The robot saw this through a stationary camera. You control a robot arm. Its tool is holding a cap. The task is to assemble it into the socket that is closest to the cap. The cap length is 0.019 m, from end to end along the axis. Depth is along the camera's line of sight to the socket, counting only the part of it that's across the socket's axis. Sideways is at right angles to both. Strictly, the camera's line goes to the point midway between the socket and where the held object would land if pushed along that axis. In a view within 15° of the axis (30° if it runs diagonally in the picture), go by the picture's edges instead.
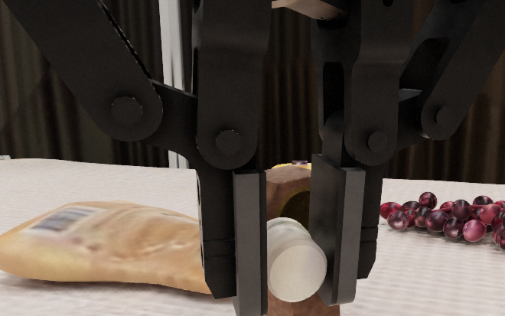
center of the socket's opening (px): [307, 222]
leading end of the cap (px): [280, 246]
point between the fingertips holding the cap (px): [289, 271]
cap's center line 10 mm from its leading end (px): [289, 260]
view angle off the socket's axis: 34.4 degrees
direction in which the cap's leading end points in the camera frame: [-0.39, -0.25, 0.89]
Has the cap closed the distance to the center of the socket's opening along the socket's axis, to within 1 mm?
no
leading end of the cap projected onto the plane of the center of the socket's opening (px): [255, 233]
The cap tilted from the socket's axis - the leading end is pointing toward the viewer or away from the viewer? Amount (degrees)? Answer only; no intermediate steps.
10.5 degrees away
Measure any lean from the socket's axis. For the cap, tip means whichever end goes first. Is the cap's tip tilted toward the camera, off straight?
No.
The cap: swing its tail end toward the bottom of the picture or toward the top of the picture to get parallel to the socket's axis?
up
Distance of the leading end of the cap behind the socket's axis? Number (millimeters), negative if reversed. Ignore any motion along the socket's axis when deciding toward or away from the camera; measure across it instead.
-16
